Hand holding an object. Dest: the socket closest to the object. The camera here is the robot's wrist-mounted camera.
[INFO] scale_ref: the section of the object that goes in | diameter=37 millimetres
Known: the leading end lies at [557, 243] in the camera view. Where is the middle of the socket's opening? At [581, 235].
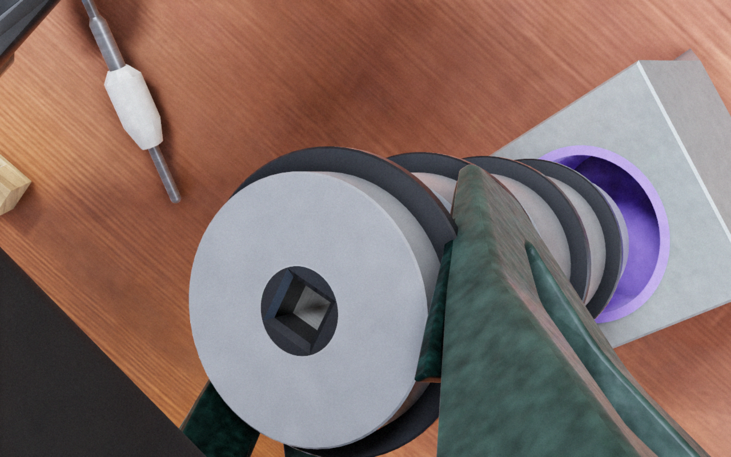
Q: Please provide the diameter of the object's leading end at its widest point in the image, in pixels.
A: 140 px
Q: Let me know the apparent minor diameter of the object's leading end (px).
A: 136 px
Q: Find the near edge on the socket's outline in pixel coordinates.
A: [655, 212]
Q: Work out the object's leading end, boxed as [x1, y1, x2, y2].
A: [491, 174, 628, 312]
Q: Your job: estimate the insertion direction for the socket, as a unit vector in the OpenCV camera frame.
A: [0.65, -0.14, 0.75]
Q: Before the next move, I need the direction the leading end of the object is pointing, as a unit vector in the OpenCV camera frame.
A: [0.46, -0.05, 0.89]
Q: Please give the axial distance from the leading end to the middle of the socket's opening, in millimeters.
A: 5.3 mm
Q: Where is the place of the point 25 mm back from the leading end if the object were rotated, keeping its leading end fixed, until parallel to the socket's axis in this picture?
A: [508, 259]
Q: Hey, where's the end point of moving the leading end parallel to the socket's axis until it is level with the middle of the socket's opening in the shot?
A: [567, 240]
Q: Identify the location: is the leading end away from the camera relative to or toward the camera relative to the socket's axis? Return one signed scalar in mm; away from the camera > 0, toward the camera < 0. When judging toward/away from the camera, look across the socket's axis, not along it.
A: 4.6
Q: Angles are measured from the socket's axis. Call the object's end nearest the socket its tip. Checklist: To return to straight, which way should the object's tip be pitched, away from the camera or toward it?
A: The tip should be pitched 15° toward the camera.
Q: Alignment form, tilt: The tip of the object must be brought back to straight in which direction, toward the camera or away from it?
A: The tip must be brought back 15° toward the camera.
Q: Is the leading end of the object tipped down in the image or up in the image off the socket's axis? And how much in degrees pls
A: Down, 1 degree
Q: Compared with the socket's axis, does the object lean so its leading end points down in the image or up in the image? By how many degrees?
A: Down, 1 degree
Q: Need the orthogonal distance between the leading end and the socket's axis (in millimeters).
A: 4.6 mm
